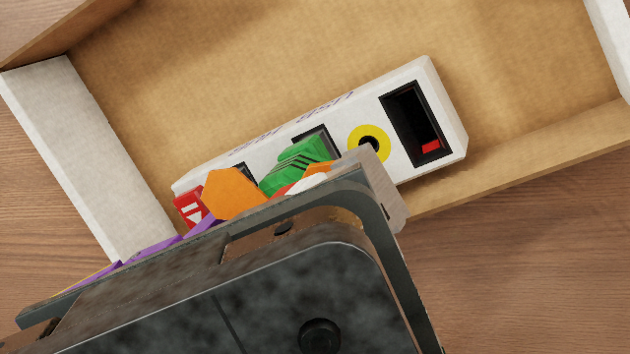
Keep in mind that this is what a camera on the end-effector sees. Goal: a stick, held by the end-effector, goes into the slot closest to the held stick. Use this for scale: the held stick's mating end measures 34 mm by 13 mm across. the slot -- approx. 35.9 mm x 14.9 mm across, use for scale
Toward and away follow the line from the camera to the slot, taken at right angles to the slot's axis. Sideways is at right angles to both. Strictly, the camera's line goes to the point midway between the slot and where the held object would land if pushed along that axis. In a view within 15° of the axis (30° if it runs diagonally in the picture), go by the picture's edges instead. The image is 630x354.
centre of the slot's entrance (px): (415, 125)
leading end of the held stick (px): (379, 181)
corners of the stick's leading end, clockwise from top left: (346, 150), (370, 140), (412, 212), (387, 220)
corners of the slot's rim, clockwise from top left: (382, 99), (414, 83), (448, 151), (416, 164)
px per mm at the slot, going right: 2.0
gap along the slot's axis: 78.5 mm
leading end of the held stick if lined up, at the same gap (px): (387, 185)
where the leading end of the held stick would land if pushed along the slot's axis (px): (409, 122)
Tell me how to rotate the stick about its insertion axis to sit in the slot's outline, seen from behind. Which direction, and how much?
Clockwise, 2 degrees
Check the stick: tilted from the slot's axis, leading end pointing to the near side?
yes
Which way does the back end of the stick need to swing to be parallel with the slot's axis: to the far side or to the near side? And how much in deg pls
near side, 11°
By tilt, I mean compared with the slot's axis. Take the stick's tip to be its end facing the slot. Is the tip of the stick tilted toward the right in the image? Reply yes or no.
yes
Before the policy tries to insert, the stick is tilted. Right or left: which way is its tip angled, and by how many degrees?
Right, 8 degrees
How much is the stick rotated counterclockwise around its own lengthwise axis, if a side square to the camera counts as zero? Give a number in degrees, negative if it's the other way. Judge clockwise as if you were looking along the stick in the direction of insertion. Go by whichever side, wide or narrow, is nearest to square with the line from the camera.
-25
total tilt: 14°
